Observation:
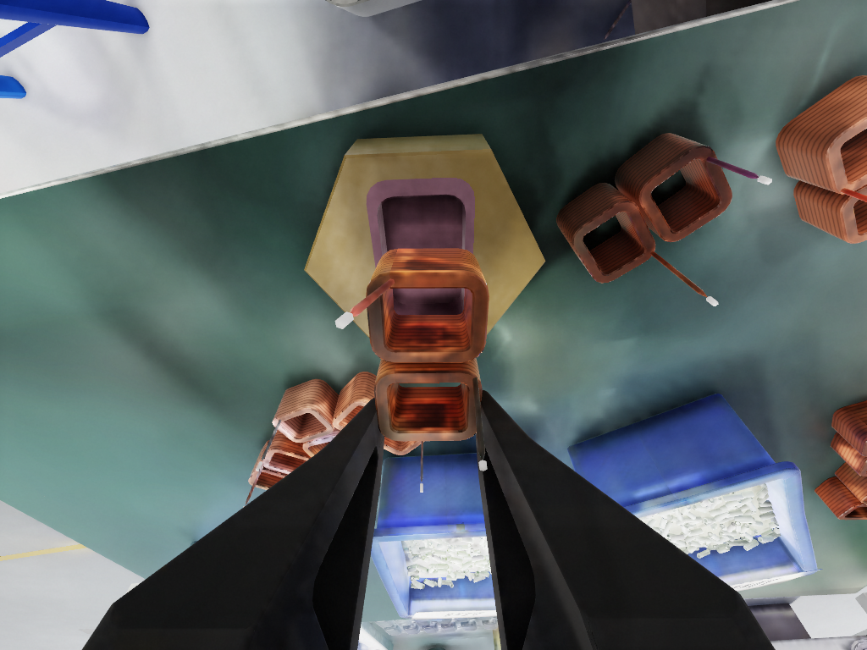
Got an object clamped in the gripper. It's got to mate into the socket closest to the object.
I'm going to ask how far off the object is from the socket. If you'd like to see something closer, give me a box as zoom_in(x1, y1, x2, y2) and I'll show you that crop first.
zoom_in(140, 120, 660, 640)
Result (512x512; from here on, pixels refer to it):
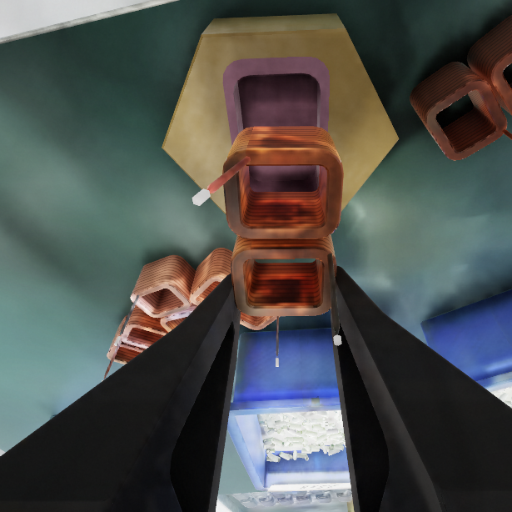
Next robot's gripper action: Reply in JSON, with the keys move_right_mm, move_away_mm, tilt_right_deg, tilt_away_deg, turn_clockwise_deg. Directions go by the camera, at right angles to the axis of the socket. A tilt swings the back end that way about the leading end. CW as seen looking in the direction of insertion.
{"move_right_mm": -2.0, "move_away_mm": -5.0, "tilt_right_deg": 1, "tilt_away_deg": 11, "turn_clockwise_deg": -2}
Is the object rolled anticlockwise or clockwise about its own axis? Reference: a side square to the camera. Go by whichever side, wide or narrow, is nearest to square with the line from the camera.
Anticlockwise
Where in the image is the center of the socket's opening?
(279, 143)
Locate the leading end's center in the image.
(284, 206)
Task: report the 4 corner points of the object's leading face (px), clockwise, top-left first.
(232, 126), (334, 125), (326, 271), (243, 271)
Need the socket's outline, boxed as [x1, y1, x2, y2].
[230, 72, 320, 200]
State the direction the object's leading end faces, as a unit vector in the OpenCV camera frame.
[0.00, -0.45, 0.90]
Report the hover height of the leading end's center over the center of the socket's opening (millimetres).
32.7 mm
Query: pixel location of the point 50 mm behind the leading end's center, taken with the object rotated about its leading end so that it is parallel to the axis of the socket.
(283, 350)
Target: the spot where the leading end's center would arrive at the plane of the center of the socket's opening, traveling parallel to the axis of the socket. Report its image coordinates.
(284, 155)
